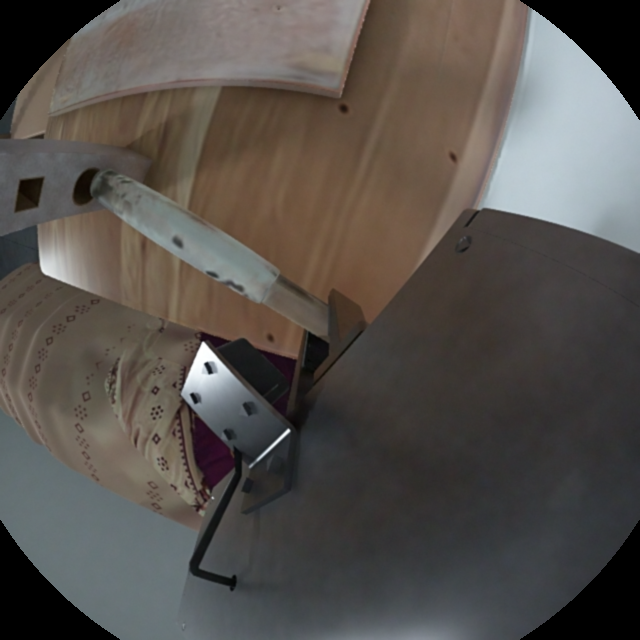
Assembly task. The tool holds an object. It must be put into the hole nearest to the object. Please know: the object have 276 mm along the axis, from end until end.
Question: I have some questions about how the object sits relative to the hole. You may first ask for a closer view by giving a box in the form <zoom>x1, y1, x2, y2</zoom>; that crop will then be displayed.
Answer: <zoom>40, 110, 210, 280</zoom>
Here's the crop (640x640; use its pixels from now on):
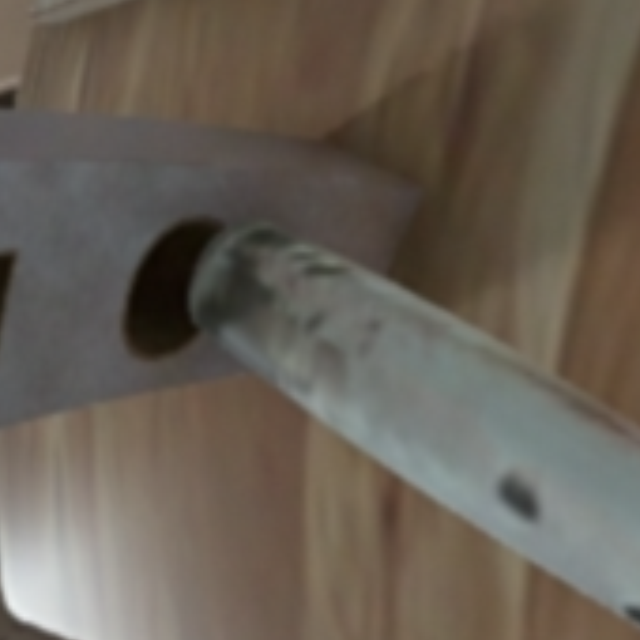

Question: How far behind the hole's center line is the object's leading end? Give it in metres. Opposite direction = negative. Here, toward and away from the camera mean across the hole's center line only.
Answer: 0.0056

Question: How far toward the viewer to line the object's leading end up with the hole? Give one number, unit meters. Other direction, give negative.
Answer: 0.0056

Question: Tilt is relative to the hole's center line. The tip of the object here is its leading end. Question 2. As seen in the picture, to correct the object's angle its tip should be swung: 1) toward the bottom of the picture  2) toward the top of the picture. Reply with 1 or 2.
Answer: 1

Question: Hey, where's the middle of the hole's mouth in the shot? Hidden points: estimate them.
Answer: x=177, y=289

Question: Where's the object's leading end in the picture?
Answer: x=227, y=270

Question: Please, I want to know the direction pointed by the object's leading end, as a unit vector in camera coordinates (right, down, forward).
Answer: [-0.82, -0.51, -0.24]

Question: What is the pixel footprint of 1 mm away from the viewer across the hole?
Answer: 3.2

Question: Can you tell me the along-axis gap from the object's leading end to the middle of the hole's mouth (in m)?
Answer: 0.0050

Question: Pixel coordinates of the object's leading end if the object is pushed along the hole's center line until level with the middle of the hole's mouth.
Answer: x=213, y=262
